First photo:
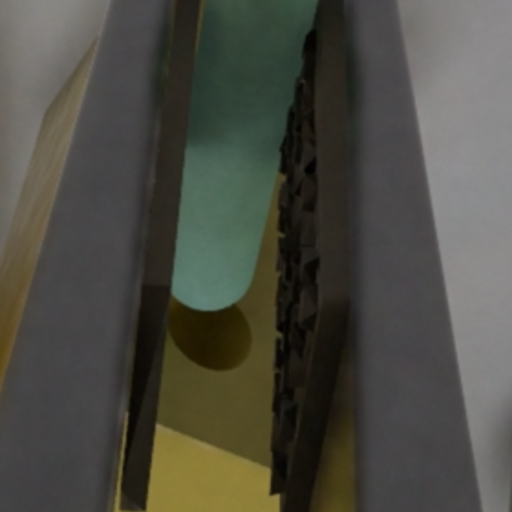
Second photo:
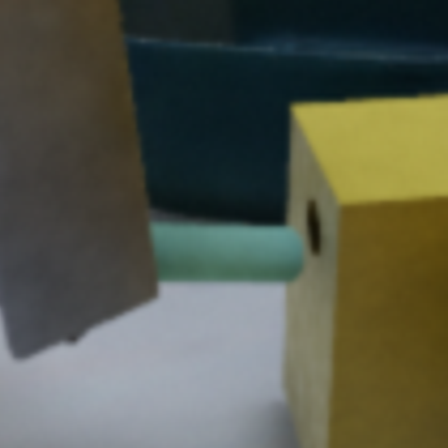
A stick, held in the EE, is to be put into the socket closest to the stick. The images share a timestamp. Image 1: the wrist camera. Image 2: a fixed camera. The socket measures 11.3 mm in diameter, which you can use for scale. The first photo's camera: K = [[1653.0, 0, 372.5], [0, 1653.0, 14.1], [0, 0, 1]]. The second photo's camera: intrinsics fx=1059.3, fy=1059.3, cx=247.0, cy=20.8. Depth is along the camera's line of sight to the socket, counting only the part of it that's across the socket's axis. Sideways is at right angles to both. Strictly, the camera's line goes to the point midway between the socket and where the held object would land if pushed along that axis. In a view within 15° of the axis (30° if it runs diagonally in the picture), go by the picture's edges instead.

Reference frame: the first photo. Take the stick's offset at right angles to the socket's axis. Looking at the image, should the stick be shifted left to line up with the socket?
No

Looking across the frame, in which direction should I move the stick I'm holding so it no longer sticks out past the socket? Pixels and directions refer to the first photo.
To the right.

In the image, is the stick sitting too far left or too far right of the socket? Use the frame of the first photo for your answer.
Left

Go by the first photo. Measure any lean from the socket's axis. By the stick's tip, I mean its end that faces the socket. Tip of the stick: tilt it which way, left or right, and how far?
10° to the left

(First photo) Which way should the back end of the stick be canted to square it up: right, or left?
It should be canted right.

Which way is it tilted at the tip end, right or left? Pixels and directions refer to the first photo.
right

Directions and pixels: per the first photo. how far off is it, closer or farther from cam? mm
farther, 1 mm

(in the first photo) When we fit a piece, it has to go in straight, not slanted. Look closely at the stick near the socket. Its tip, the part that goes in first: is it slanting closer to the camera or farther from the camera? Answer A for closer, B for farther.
B

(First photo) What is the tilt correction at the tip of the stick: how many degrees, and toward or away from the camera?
26° toward the camera

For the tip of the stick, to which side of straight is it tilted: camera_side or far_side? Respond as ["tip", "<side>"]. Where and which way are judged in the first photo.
["tip", "far_side"]
